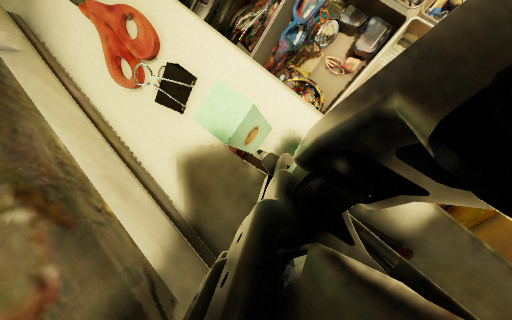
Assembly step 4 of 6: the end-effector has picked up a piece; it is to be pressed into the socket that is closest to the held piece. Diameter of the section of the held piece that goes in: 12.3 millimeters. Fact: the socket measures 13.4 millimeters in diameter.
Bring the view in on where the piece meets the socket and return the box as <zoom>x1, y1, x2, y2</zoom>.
<zoom>210, 90, 310, 190</zoom>
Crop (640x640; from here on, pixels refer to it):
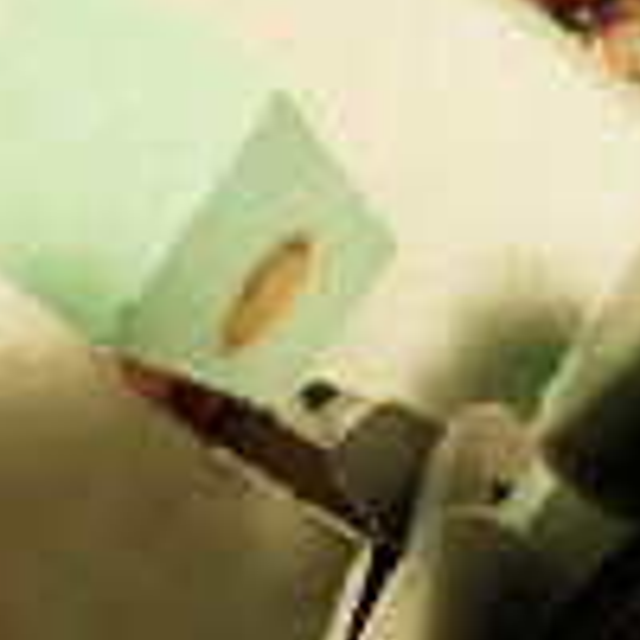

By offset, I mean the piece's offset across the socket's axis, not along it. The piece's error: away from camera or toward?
Toward the camera.

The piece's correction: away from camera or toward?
Away from the camera.

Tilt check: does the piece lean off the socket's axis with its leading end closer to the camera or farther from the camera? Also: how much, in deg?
10 deg farther

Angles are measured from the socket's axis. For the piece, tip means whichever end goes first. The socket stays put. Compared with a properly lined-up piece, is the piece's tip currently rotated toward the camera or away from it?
The tip is rotated 10° away from the camera.

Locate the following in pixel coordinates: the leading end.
x=308, y=387

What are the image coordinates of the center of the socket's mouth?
x=267, y=293

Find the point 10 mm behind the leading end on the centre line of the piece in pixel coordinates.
x=380, y=450

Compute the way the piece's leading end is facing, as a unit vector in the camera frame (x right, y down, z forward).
[-0.68, -0.61, 0.40]

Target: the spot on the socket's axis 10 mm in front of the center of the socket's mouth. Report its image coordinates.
x=343, y=346

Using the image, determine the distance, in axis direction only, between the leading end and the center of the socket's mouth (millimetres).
11

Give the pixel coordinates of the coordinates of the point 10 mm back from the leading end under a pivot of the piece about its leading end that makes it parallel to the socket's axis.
x=389, y=446

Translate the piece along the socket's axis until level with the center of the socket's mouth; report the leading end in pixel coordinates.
x=224, y=327
